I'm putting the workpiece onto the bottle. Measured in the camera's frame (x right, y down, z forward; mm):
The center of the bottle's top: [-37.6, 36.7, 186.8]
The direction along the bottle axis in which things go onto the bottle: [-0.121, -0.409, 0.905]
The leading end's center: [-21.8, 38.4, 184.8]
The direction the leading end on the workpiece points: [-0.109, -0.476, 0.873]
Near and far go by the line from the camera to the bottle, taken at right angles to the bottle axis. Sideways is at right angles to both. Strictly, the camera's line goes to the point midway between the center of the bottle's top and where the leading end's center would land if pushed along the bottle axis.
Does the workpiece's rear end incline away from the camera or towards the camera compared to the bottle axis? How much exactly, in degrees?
Away, 4 deg

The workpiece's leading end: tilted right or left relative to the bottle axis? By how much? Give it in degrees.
0 deg

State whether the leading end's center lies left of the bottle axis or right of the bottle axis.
Right
